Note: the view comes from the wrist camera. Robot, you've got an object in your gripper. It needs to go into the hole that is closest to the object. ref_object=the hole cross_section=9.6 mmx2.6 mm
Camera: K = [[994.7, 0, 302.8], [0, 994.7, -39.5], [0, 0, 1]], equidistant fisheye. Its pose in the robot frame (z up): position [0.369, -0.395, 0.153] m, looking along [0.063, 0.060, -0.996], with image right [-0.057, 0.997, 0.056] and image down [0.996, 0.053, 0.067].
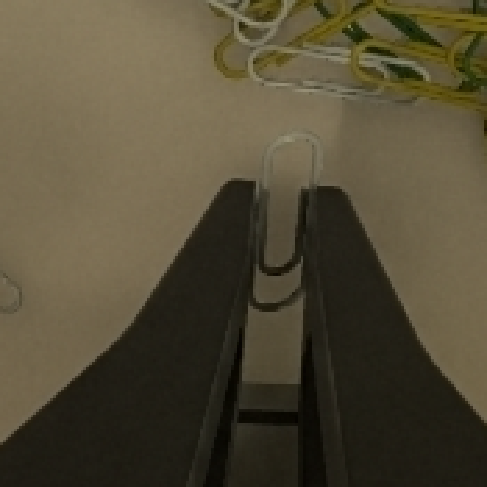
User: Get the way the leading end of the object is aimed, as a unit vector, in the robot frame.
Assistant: [0.89, 0.01, -0.46]

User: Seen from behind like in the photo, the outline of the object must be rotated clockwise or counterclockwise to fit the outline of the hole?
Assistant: clockwise

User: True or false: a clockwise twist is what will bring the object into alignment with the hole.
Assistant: True

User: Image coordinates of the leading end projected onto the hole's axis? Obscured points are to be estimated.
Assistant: (268, 329)

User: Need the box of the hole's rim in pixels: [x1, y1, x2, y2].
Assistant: [224, 409, 299, 425]

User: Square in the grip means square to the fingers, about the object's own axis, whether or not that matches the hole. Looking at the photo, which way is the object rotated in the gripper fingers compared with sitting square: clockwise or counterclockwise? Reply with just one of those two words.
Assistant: counterclockwise

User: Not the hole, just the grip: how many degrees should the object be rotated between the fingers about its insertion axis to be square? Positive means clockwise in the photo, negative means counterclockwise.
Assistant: 21°

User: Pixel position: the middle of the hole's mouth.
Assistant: (262, 417)

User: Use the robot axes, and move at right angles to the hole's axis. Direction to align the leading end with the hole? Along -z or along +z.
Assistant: +z

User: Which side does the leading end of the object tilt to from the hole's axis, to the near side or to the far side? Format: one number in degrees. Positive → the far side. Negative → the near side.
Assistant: 10

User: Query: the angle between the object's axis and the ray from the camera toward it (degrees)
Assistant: 39°

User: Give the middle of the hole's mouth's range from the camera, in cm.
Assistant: 13.2 cm

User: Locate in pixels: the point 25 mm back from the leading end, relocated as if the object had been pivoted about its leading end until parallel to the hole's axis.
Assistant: (288, 137)

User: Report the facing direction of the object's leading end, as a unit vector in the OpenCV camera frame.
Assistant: [-0.07, 0.85, 0.52]

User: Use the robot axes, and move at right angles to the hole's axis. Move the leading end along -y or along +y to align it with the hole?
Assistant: -y

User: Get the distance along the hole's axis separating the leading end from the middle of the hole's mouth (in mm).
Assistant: 16 mm

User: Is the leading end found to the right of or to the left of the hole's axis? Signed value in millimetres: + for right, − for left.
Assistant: 1

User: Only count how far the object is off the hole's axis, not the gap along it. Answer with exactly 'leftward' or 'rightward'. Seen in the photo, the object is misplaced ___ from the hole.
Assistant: rightward

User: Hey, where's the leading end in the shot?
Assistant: (275, 309)

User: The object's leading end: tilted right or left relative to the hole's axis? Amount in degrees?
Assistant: 0°

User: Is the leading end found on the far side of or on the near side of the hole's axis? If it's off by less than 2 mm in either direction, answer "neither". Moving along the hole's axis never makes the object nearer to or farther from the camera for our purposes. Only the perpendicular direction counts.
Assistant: far side

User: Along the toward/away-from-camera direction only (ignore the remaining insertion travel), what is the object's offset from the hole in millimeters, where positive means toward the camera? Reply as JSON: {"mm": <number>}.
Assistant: {"mm": -4}
